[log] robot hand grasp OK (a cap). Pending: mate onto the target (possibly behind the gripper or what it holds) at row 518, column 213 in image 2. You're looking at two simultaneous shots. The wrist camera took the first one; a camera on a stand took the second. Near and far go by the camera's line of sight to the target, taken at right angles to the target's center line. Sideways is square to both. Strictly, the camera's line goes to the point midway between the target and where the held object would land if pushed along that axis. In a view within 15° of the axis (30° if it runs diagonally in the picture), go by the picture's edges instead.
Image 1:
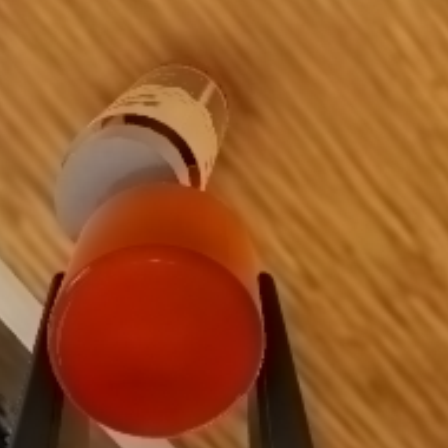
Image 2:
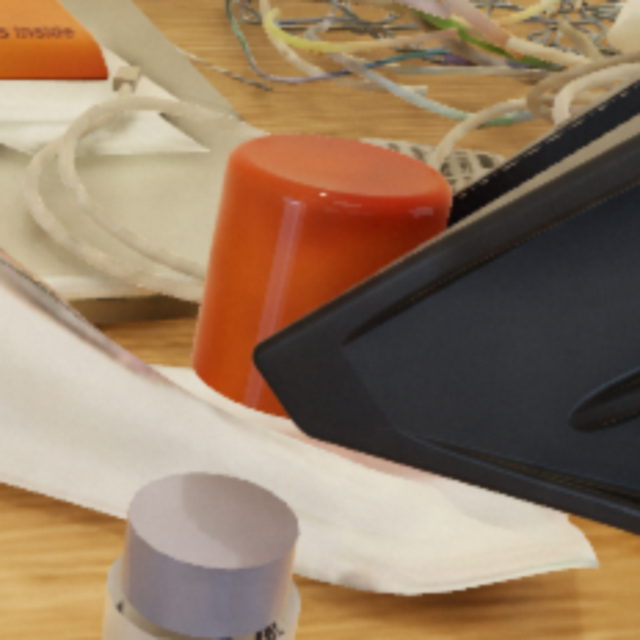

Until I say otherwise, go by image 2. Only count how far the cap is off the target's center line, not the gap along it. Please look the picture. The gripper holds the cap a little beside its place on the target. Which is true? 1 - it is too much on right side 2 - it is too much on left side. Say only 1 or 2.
1

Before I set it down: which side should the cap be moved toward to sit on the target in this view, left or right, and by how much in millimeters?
Left, 7 millimeters

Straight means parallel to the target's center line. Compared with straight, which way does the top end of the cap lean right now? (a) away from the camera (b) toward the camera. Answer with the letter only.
a

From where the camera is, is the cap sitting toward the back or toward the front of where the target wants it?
back

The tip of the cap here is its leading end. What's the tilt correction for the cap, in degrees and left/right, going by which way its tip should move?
2° right

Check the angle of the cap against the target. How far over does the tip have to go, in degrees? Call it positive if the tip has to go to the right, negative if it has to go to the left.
+2°

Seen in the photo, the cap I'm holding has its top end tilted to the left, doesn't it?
No
